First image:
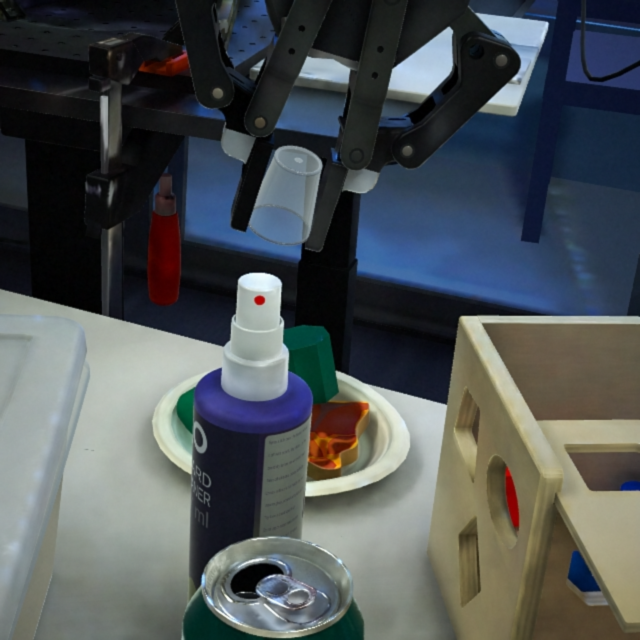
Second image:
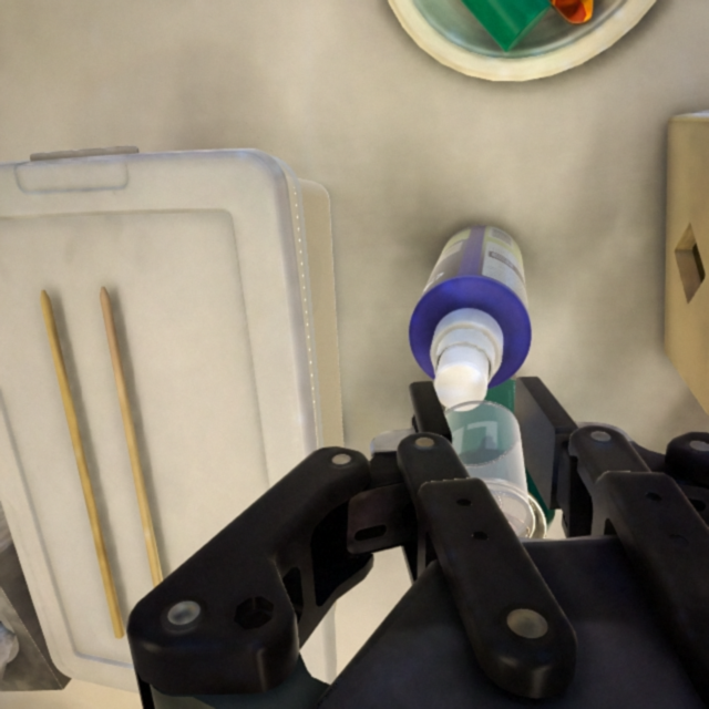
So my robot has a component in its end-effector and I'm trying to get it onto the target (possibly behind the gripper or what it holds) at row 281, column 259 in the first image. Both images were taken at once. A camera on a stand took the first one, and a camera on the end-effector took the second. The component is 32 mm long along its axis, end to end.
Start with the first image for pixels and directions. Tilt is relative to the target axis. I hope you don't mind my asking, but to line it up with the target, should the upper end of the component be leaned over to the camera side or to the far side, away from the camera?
Far side

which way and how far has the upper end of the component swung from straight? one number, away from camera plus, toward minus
-13°

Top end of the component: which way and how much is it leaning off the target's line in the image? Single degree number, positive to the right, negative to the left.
11°

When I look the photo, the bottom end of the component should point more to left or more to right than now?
right

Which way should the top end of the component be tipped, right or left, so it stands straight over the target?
It should be tipped left.

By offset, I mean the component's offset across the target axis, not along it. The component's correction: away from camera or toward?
Away from the camera.

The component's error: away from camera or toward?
Toward the camera.

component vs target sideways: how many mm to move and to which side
5.9 mm, left
